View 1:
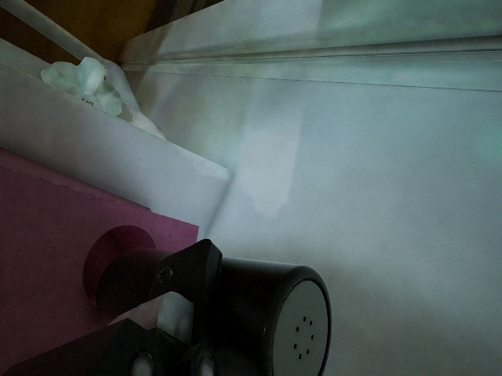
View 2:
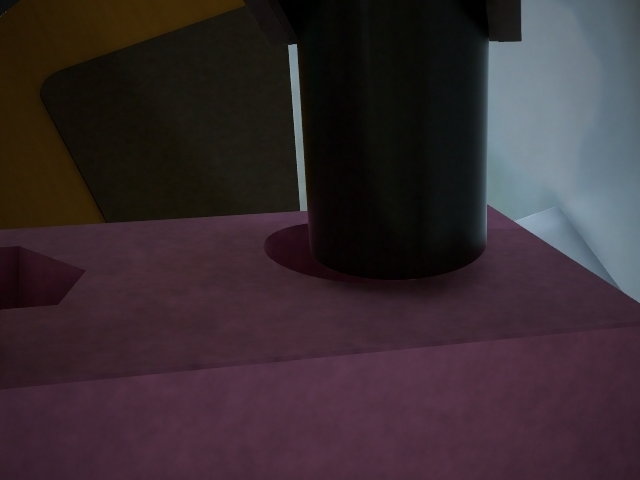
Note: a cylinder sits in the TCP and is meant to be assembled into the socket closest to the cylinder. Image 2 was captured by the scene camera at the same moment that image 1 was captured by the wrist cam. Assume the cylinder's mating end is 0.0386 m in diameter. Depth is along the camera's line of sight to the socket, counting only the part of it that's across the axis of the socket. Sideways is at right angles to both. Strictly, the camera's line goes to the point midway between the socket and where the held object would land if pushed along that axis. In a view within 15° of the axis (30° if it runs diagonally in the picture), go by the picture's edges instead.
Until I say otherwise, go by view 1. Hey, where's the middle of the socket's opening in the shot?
(124, 267)
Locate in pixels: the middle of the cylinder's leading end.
(136, 287)
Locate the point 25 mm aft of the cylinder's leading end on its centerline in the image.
(167, 297)
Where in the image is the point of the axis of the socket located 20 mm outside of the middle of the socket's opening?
(153, 272)
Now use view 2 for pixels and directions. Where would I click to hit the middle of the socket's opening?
(354, 250)
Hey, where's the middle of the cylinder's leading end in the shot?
(397, 244)
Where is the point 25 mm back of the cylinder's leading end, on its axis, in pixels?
(395, 133)
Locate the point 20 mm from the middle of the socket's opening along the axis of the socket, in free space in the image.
(361, 163)
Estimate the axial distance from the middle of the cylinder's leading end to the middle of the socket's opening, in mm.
4
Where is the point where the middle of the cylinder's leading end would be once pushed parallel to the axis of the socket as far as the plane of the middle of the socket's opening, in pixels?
(396, 262)
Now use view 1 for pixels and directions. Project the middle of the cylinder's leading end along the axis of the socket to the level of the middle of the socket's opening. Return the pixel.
(130, 286)
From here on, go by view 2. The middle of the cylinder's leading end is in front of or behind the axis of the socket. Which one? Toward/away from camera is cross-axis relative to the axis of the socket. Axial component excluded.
in front
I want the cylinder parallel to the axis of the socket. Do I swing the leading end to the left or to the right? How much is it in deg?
6° left
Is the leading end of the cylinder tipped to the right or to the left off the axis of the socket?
right
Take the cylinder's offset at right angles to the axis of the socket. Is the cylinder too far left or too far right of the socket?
right
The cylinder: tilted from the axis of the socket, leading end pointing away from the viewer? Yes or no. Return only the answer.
yes
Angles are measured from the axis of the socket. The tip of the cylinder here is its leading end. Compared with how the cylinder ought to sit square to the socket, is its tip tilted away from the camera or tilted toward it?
Away from the camera
